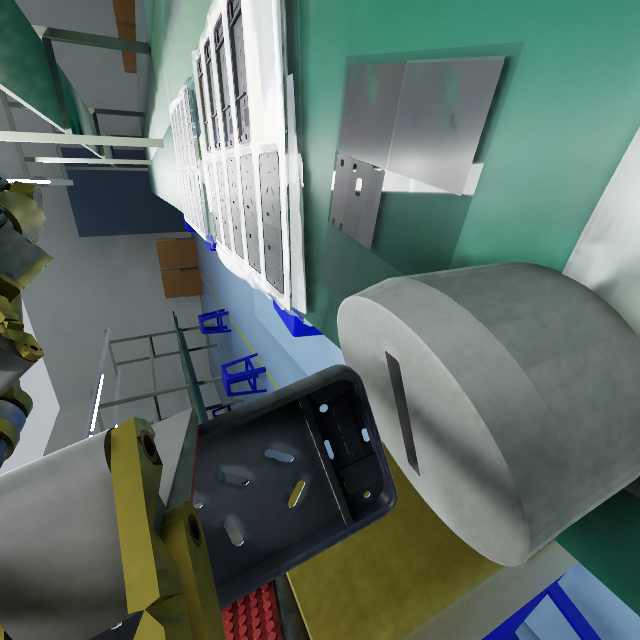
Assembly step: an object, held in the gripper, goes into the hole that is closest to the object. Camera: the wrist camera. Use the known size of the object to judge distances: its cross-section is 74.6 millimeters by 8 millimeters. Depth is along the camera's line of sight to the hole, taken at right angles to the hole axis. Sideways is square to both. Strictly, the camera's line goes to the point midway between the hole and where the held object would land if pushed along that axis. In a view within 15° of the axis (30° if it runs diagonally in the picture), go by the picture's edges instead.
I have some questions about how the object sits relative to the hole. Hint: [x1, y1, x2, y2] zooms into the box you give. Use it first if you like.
[120, 230, 470, 580]
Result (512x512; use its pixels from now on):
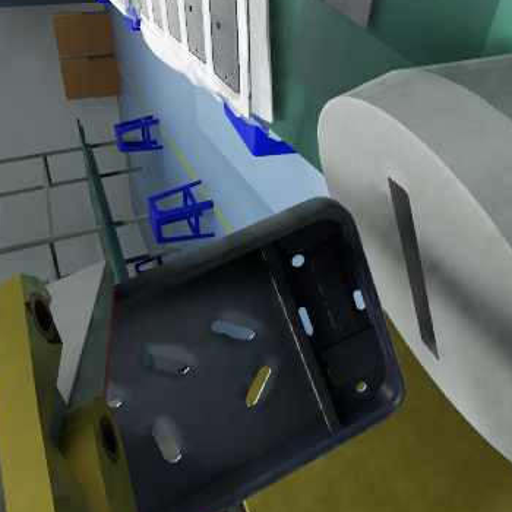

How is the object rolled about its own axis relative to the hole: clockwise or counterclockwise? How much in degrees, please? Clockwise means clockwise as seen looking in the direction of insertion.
counterclockwise, 15°

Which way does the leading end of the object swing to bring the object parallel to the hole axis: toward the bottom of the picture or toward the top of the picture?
up

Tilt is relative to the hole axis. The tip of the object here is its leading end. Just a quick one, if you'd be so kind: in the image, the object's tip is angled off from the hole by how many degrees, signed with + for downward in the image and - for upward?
+4°

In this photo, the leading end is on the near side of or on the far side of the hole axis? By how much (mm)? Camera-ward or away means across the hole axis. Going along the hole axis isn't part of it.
near side, 1.8 mm

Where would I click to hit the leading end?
[376, 299]

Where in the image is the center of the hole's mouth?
[416, 278]

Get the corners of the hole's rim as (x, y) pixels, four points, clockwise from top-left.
[386, 175], [408, 192], [439, 362], [421, 340]

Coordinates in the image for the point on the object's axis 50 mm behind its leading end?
[219, 380]

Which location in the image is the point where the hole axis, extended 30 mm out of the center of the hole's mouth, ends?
[332, 328]

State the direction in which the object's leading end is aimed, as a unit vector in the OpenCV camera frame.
[0.90, -0.37, 0.22]

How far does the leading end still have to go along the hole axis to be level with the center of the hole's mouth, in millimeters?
14.4 mm

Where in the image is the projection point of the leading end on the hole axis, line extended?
[376, 302]

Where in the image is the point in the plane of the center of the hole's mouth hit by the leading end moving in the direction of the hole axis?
[416, 276]

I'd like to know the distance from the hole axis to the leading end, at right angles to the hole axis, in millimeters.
1.9 mm
